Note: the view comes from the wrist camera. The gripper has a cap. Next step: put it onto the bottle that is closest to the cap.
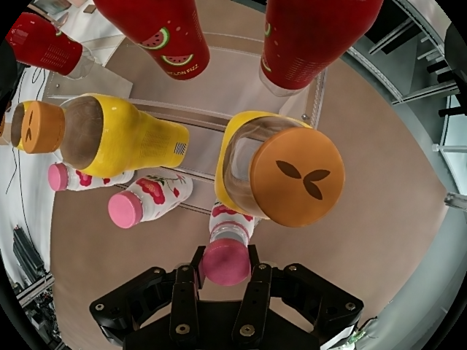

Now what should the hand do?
Tilt the cap's tail end 5 degrees away from the viewer, pivoting on its leading end. Then push it straight on.
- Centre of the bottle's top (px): x=228, y=245
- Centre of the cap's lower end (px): x=226, y=260
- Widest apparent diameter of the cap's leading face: 49 px
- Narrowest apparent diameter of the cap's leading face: 42 px
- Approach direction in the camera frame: [0.05, -0.10, 0.99]
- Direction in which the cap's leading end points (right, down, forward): [0.01, -0.01, 1.00]
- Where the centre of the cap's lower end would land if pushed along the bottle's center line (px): x=228, y=246
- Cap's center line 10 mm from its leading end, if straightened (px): x=225, y=266
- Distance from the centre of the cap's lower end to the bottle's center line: 0.6 mm
